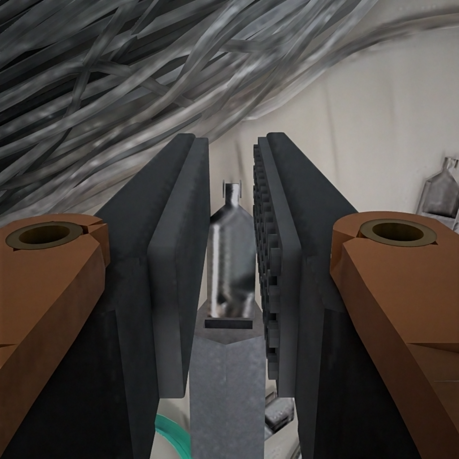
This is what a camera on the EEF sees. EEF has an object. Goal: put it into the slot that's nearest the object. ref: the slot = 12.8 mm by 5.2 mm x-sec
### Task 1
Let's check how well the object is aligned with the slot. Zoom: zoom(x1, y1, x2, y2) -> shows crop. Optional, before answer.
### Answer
zoom(90, 80, 360, 350)
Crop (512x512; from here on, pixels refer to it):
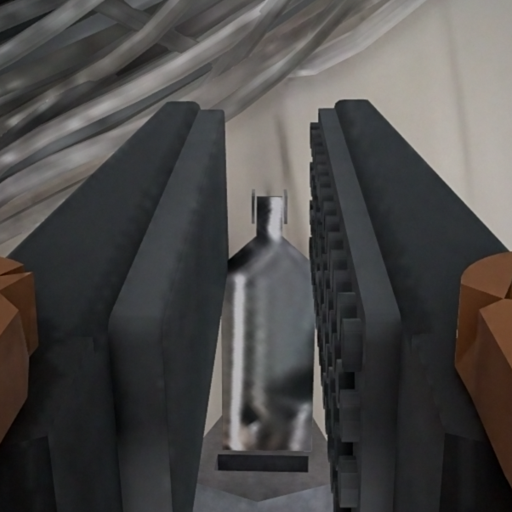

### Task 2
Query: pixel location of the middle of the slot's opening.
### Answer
[262, 463]

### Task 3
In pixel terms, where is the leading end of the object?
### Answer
[267, 442]

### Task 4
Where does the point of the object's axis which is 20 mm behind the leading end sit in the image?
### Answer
[268, 306]

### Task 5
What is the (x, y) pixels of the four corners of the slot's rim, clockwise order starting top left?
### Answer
[217, 454], [308, 455], [308, 472], [213, 470]

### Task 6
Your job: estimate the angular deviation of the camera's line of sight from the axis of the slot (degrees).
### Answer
64

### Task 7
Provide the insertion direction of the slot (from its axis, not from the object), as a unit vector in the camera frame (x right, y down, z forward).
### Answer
[0.00, 0.97, 0.24]

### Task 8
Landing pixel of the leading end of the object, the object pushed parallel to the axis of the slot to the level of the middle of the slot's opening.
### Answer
[267, 461]

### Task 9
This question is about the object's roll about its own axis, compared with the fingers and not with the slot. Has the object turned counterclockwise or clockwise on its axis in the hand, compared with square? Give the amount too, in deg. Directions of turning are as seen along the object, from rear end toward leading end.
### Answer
1° counterclockwise

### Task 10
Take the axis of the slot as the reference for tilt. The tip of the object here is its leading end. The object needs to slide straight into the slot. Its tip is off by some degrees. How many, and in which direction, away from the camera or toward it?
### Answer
4 degrees, away from the camera.

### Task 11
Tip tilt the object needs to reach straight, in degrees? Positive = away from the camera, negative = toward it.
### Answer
-4°

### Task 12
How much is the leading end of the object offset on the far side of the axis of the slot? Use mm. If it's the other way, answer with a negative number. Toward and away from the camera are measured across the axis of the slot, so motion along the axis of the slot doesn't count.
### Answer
0.5

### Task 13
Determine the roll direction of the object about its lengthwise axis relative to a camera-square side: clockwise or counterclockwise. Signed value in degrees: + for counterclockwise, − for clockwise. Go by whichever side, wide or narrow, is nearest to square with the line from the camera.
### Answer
1

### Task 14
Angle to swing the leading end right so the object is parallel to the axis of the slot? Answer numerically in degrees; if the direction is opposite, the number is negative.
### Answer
0

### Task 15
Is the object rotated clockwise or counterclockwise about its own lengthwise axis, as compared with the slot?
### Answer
counterclockwise

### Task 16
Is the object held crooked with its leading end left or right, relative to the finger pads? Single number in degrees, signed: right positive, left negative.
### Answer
-1
